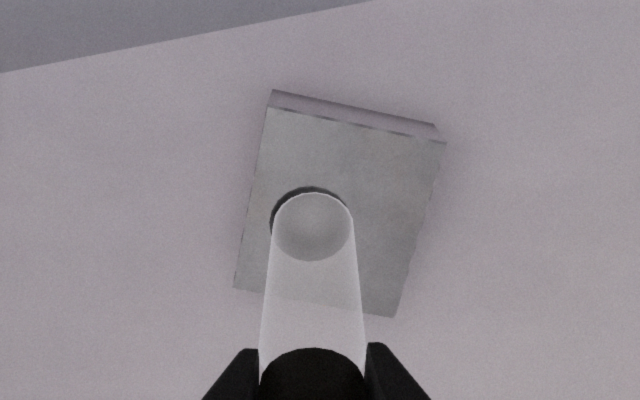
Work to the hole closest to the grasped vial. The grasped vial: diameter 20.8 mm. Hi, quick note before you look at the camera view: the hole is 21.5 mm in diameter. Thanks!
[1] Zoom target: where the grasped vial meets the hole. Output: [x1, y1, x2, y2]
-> [150, 60, 490, 400]
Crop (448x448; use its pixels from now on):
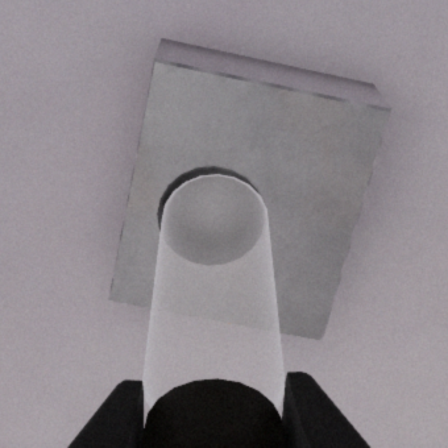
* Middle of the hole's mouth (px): (211, 217)
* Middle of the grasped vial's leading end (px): (215, 217)
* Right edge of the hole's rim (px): (265, 218)
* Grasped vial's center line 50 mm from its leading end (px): (213, 393)
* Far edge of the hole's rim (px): (210, 265)
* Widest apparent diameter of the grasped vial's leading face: 106 px
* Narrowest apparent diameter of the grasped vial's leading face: 90 px
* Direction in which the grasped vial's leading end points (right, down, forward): [-0.01, -0.48, 0.88]
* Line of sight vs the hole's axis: 23.0°
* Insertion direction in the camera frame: [0.00, -0.35, 0.94]
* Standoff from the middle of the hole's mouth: 1.9 mm
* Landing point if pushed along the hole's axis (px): (215, 213)
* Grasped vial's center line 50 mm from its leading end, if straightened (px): (213, 355)
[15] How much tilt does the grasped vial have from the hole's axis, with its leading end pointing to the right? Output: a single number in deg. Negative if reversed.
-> -0.3
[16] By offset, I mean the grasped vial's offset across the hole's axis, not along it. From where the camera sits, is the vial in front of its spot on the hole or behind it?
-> in front
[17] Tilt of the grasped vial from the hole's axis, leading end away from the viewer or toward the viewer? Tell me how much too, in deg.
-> Toward, 7.7°
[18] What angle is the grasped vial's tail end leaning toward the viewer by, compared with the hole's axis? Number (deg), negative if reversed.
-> -7.7
